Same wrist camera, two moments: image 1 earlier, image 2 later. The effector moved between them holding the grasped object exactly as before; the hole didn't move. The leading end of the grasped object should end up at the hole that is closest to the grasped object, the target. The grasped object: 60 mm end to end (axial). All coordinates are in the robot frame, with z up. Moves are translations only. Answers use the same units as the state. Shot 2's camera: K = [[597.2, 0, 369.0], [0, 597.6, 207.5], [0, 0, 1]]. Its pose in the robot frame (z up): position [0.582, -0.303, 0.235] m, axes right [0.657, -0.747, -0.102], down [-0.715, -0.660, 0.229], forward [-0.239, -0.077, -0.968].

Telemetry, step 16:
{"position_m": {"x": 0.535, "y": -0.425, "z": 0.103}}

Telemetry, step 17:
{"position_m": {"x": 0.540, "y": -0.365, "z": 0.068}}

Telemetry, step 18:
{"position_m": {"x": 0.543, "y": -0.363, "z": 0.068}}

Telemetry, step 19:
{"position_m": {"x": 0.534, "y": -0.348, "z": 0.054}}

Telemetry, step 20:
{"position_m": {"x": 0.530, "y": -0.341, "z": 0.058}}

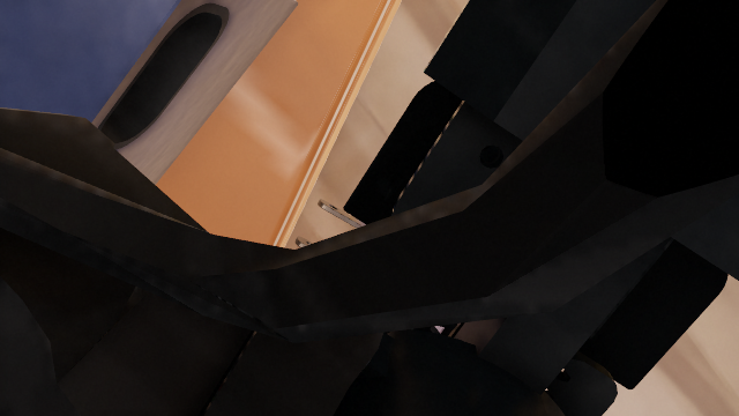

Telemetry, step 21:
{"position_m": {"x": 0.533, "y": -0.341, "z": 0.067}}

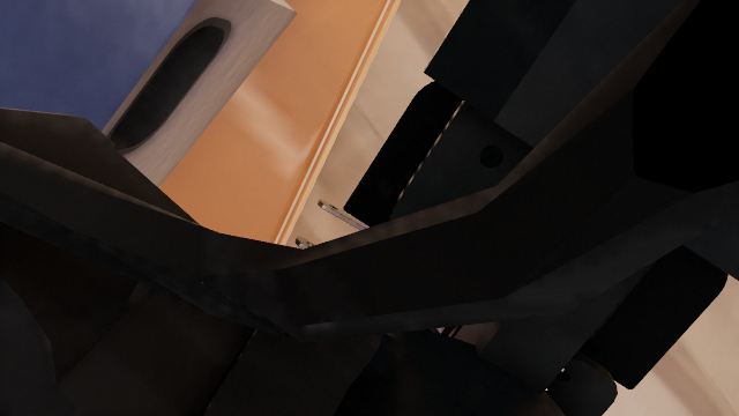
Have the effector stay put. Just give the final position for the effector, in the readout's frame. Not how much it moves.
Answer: {"x": 0.533, "y": -0.341, "z": 0.067}
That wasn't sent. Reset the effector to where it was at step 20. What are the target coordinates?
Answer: {"x": 0.530, "y": -0.341, "z": 0.058}
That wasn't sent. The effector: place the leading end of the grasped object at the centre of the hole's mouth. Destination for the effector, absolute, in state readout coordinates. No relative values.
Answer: {"x": 0.534, "y": -0.288, "z": 0.065}
